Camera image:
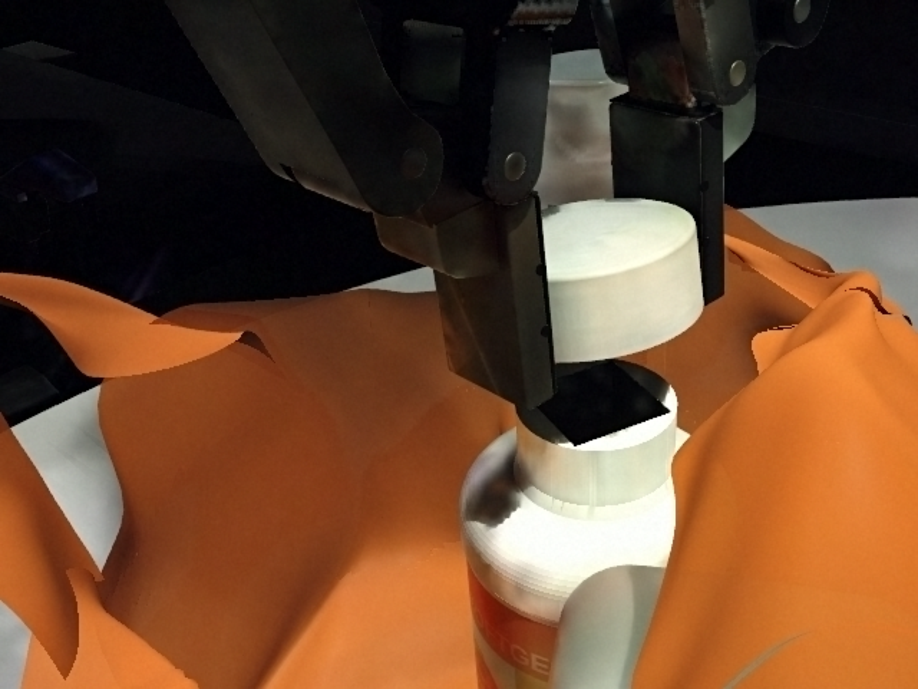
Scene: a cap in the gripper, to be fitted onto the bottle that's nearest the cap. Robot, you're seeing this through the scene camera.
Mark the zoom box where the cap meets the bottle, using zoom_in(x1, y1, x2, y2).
zoom_in(380, 120, 770, 510)
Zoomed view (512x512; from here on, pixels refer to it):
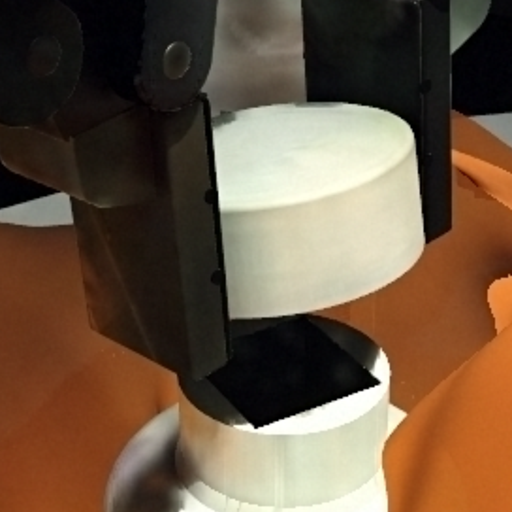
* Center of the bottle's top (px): (282, 369)
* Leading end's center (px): (280, 253)
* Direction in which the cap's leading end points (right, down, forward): [0.18, 0.90, 0.40]
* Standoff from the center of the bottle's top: 19 mm
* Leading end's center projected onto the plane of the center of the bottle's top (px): (281, 368)
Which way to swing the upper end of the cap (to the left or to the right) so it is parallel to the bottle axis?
Right
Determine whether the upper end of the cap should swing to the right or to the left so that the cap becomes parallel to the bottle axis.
Right
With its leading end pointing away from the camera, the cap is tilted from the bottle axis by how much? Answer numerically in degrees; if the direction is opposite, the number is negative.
-7
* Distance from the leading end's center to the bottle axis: 0 mm
